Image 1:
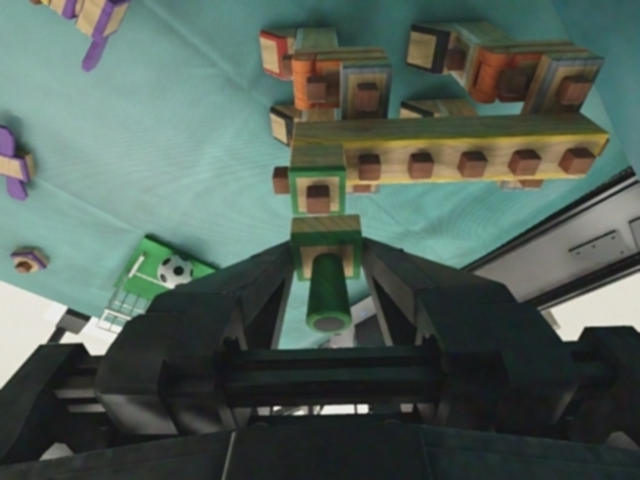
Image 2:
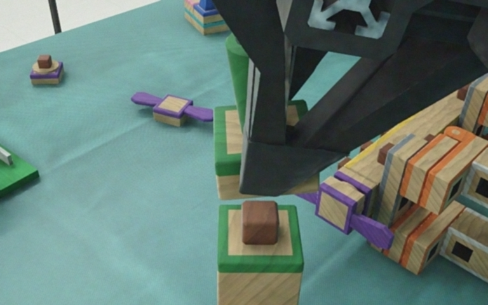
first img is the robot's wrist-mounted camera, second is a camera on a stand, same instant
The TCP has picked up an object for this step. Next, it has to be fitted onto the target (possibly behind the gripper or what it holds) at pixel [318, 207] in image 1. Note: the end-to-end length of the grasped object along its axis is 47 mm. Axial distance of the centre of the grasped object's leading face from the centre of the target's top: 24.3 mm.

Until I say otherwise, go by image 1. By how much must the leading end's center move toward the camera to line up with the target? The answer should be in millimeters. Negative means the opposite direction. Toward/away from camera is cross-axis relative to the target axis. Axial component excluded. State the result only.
-0.3
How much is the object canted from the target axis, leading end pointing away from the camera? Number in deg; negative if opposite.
-5
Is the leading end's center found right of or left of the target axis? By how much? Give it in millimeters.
right, 4.3 mm
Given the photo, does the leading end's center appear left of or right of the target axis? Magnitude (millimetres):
right, 4.3 mm
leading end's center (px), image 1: (326, 236)
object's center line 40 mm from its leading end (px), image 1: (328, 308)
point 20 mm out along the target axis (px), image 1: (318, 231)
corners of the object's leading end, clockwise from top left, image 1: (291, 215), (360, 212), (358, 255), (298, 257)
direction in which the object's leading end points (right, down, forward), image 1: [0.00, -0.75, 0.66]
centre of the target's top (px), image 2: (260, 210)
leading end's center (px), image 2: (265, 166)
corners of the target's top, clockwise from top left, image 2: (242, 198), (276, 198), (279, 222), (243, 222)
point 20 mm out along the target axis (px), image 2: (263, 168)
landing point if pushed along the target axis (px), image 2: (261, 218)
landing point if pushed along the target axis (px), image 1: (326, 206)
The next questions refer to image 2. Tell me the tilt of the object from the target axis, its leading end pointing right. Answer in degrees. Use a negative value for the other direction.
5
